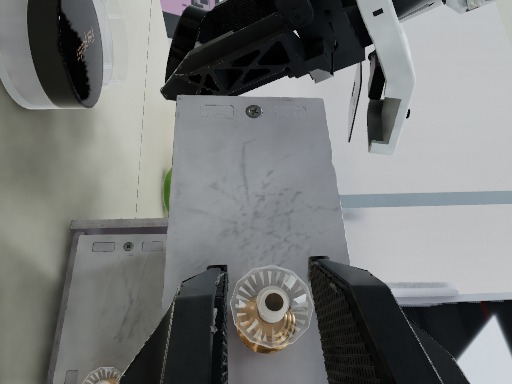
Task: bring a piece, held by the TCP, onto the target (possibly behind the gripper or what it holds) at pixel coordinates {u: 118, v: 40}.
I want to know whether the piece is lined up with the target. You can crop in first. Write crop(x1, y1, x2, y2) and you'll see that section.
crop(100, 0, 270, 170)
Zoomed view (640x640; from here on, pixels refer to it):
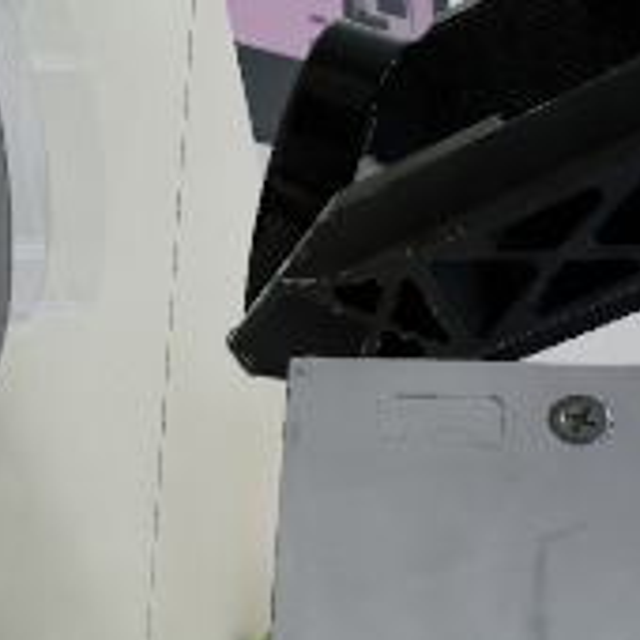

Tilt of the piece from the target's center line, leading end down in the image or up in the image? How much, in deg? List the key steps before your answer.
Leading end at (301, 200)
10 mm back along its center line: (366, 220)
If it were straight, that would be at (368, 200)
The difference has a component of 20.0 px down in the image
At about 7.04 px/mm, that's 20.0 / 7.04 = 2.8 mm
Its back end leans asin(2.8 / 10) = 16° that way, so its leading end points up in the image
Answer: up, 16°

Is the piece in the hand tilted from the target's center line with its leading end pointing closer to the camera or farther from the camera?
farther
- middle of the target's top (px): (69, 152)
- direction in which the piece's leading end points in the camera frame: [-0.96, -0.28, -0.03]

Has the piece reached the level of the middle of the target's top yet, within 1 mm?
no
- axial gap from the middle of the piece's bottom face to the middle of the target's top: 33.0 mm
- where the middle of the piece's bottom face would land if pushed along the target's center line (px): (76, 203)
